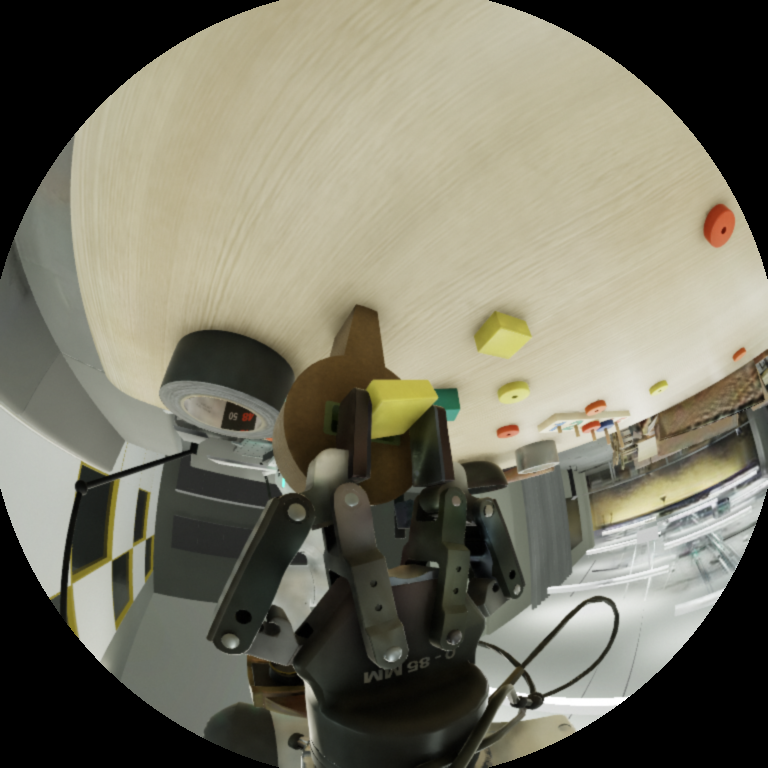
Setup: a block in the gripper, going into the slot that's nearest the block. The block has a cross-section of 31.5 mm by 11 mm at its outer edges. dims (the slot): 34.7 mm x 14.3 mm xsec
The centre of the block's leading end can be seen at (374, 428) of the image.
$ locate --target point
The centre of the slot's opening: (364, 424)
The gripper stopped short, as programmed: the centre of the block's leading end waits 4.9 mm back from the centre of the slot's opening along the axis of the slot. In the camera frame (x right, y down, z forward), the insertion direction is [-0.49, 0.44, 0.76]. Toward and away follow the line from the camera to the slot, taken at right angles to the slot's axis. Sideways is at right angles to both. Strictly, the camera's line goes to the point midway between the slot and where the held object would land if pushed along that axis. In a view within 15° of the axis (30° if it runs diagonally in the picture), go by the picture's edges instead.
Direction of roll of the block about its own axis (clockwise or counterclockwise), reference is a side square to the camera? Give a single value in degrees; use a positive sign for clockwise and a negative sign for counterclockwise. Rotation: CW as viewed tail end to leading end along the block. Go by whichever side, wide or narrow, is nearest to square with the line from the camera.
34
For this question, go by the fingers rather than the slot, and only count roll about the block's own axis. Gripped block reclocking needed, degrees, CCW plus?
-18°
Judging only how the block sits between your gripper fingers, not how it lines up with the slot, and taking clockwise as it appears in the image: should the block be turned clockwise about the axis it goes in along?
Yes
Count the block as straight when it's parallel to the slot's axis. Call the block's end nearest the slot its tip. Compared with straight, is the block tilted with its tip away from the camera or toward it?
It's tilted with its tip toward the camera.
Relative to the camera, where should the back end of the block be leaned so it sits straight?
Toward the camera
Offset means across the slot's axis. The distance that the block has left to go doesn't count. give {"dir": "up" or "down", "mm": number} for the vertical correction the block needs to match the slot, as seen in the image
{"dir": "up", "mm": 5}
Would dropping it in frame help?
No
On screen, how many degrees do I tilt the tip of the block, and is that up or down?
11°, up
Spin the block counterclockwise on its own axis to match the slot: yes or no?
no
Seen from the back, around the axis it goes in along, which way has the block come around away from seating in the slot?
Counterclockwise
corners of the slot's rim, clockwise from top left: (332, 404), (393, 417), (394, 442), (330, 431)
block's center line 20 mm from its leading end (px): (394, 405)
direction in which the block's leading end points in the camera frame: [-0.46, 0.63, 0.63]
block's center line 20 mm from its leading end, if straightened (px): (396, 414)
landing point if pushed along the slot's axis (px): (370, 431)
